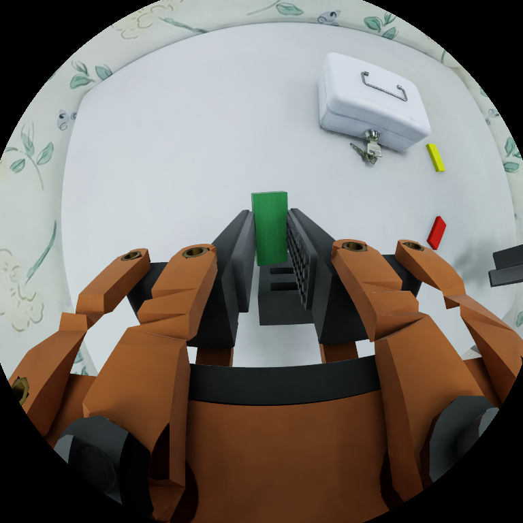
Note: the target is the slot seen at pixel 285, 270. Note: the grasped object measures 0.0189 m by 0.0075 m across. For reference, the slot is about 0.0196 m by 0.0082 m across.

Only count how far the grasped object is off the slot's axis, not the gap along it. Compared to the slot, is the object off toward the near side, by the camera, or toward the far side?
Toward the near side, 4 mm.
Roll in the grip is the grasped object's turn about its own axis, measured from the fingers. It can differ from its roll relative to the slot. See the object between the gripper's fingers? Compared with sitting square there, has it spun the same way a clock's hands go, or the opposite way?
It has spun the opposite way to a clock's hands, by 14°.
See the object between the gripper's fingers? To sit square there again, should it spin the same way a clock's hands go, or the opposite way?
It should spin the same way as a clock's hands, by 14°.
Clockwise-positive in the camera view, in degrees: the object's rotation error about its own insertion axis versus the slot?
-15°
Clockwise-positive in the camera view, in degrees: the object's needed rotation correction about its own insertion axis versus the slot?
15°
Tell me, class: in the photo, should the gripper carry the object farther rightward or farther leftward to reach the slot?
It should carry it farther rightward.
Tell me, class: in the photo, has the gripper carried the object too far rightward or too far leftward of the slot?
It has carried it too far leftward.
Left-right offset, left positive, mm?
9 mm
